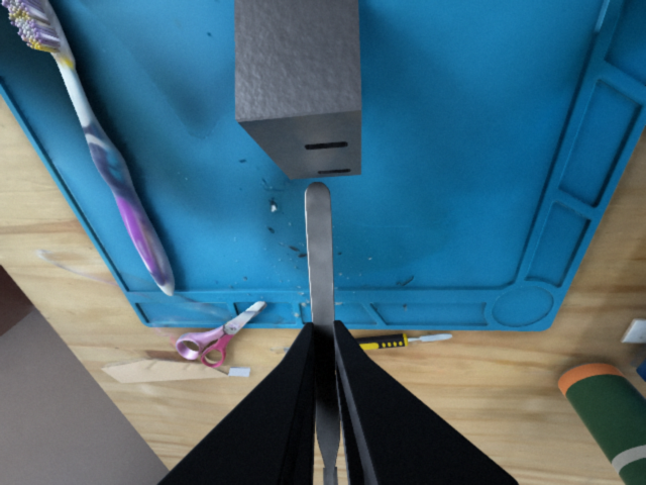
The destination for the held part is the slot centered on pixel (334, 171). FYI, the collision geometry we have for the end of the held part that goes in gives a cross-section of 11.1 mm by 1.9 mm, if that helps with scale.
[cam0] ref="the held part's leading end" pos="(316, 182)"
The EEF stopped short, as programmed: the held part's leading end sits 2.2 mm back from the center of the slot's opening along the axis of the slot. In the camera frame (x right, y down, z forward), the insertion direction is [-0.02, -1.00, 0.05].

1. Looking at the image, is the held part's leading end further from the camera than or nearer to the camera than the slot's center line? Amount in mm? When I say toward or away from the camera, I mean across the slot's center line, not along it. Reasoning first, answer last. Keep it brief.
Leading end at (316, 182), slot at (334, 171)
Gap along the axis ≈ 2.2 mm
Pushed straight in, it lands at (316, 176)
Its miss has a component of 4.9 px further from the camera
Scale that way ≈ 0.75 px/mm
Offset = 4.9 / 0.75 = 6.5 mm
Answer: Further, 6.5 mm

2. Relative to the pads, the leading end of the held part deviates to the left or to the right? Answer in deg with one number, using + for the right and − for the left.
0

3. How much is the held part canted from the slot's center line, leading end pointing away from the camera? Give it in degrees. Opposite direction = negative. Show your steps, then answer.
If it were straight, the held part would be seen about 74° from end-on
It's seen about 70° from end-on
Its tail end leans 74 - 70 = 4° nearer to the camera, so its leading end points further from the camera
Answer: 4

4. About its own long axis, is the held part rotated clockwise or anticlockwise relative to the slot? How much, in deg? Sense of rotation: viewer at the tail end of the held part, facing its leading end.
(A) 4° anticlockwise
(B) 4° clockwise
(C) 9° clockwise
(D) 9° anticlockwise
C

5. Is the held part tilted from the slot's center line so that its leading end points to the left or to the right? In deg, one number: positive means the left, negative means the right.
1

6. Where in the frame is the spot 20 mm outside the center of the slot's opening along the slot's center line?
(335, 221)

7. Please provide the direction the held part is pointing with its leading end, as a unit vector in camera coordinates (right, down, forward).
[-0.05, -0.99, 0.12]

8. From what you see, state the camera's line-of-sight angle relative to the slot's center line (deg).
72°

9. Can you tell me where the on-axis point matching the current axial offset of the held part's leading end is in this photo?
(334, 177)

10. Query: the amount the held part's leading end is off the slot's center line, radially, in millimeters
9.7 mm
